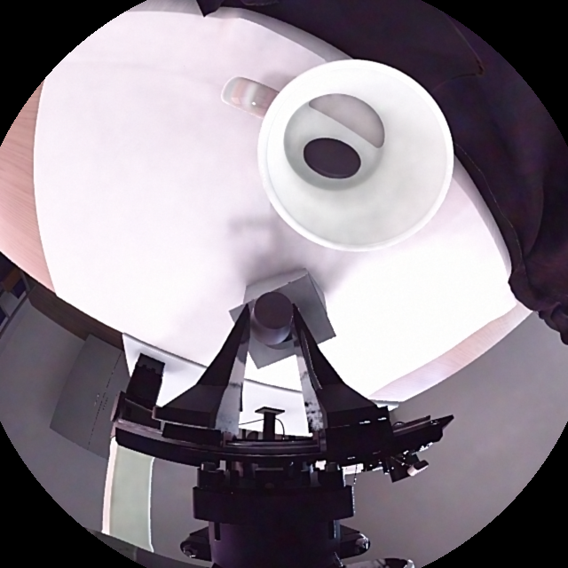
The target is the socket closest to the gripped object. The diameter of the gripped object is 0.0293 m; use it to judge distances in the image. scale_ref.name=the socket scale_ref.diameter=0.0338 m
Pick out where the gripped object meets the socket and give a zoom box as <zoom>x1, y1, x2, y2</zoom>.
<zoom>220, 290, 330, 400</zoom>
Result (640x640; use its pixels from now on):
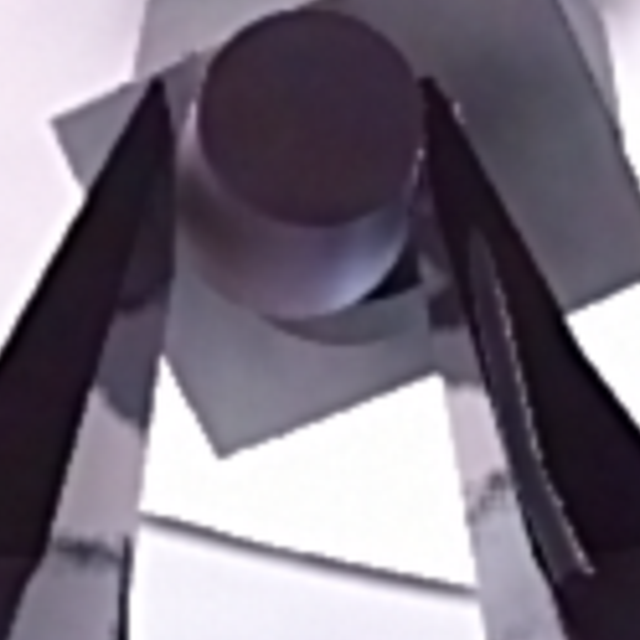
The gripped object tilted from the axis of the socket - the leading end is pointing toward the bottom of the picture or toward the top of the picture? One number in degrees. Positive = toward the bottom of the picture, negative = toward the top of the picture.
24
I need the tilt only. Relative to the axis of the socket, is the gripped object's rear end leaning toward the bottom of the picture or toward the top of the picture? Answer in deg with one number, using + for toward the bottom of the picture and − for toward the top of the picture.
-24
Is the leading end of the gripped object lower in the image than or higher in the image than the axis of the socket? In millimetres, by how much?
4 mm higher
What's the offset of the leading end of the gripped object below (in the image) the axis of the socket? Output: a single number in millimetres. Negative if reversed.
-4
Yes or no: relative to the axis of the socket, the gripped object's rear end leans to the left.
no
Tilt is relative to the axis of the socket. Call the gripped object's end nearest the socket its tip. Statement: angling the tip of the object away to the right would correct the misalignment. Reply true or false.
true
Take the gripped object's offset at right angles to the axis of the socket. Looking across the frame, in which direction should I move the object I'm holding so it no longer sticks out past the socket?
To the right.
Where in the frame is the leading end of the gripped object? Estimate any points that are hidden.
(290, 196)
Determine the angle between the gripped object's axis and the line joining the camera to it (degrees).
13
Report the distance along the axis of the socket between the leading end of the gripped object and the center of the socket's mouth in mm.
Can't tell exactly when looking along the axis: about 0 to 14 mm. A look from the side would help.
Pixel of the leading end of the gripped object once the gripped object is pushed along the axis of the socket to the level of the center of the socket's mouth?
(298, 185)
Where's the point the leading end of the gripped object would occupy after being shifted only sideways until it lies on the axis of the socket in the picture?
(334, 229)
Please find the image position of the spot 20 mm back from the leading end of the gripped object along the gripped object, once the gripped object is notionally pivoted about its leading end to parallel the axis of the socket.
(264, 232)
